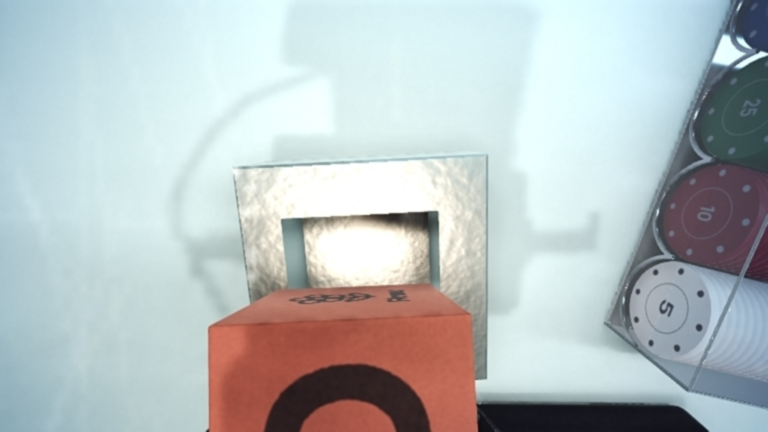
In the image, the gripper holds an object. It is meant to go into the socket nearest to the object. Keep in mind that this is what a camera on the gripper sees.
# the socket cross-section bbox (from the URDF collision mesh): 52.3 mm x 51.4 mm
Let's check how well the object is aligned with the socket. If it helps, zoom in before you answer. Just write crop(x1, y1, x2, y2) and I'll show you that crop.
crop(220, 112, 540, 432)
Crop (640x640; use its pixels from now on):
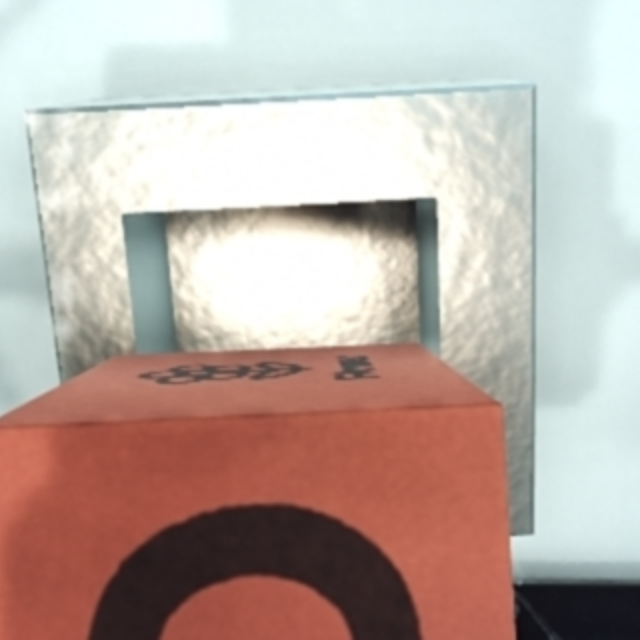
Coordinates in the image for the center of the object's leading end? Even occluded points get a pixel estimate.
(273, 502)
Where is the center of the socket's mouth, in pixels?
(288, 351)
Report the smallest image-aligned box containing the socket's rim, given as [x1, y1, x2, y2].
[121, 197, 443, 493]
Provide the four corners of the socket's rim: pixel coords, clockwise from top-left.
(121, 213), (437, 197), (443, 479), (151, 493)
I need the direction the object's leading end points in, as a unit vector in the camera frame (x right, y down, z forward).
[-0.03, 0.07, 1.00]
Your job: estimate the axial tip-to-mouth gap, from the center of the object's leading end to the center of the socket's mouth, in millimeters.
11.9
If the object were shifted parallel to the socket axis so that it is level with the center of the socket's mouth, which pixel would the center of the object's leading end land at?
(277, 462)
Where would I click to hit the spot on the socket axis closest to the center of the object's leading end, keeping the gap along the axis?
(284, 381)
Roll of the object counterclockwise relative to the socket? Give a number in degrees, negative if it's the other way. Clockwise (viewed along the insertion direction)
-1
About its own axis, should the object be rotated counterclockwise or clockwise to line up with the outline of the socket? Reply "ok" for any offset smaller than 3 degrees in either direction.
ok
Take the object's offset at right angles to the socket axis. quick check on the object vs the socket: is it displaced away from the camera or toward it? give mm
away from the camera, 21.1 mm
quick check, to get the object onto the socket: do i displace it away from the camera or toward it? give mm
toward the camera, 21.1 mm
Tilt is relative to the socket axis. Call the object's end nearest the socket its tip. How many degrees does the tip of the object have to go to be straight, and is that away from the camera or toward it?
15°, toward the camera
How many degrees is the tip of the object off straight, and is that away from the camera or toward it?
15°, away from the camera
